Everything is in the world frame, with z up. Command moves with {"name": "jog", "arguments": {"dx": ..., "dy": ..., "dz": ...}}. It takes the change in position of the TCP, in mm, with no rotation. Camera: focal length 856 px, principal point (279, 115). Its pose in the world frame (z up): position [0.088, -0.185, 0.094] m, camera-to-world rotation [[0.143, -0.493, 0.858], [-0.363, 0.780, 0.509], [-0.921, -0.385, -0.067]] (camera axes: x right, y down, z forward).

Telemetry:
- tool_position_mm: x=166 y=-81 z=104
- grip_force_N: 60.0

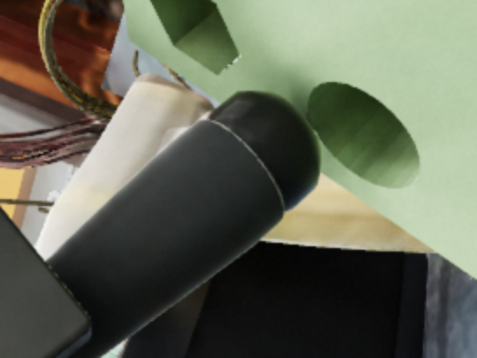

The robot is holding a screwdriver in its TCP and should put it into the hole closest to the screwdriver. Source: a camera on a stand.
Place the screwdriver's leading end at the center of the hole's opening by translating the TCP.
{"name": "jog", "arguments": {"dx": -3, "dy": -5, "dz": -10}}
